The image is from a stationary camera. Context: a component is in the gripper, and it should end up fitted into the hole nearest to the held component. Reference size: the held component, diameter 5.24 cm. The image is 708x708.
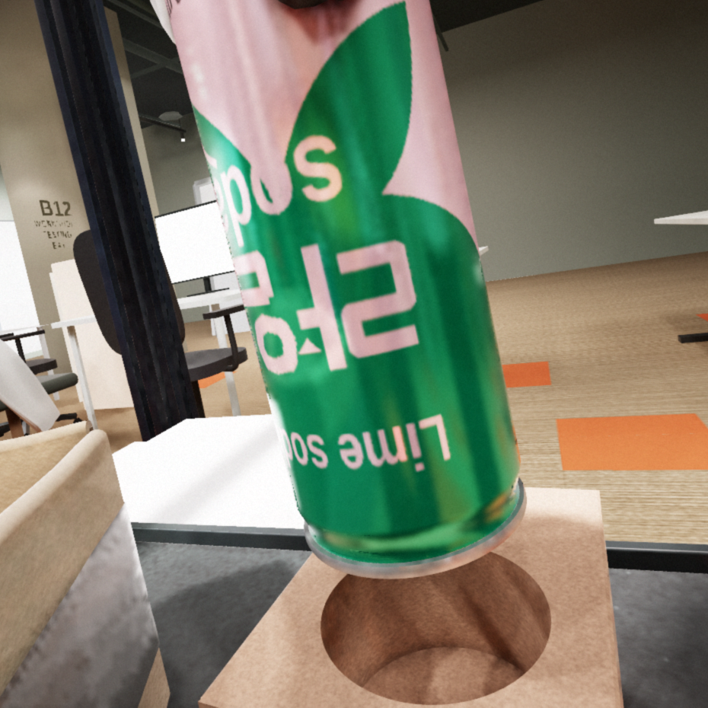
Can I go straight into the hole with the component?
No. Tilt the component's rear end 3° to the right, pivoting on its bottom. Shift the component 0.5 mm to the right. Then guide it straight in.
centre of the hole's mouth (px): (430, 607)
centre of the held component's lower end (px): (412, 508)
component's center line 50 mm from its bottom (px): (365, 303)
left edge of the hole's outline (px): (321, 618)
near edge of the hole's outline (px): (446, 704)
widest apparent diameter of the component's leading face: 224 px
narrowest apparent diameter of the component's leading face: 117 px
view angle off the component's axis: 62°
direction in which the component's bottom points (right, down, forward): [0.23, 0.97, 0.12]
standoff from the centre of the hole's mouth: 25.4 mm
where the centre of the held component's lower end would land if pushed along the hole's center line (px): (428, 606)
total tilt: 4°
